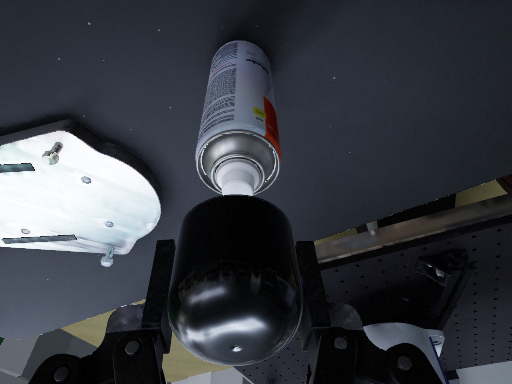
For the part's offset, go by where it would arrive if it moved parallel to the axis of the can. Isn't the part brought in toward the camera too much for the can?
Yes
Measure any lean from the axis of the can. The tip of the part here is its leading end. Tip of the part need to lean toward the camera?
Yes
